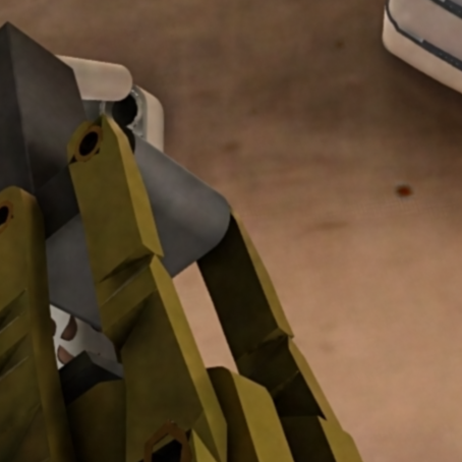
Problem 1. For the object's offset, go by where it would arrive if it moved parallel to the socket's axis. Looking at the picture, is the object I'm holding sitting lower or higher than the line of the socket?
higher
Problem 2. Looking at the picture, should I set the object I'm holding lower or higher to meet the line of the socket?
lower
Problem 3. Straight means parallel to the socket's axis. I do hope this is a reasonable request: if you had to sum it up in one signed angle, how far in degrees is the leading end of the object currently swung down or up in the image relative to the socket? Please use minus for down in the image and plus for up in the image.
+7°
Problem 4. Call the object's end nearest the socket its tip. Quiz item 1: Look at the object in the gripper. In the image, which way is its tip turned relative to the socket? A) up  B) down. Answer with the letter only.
A
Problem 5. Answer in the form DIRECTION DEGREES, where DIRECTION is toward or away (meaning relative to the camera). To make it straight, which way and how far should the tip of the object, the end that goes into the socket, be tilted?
away 8
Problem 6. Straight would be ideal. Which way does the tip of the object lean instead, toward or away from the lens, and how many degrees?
Toward the lens, 8°
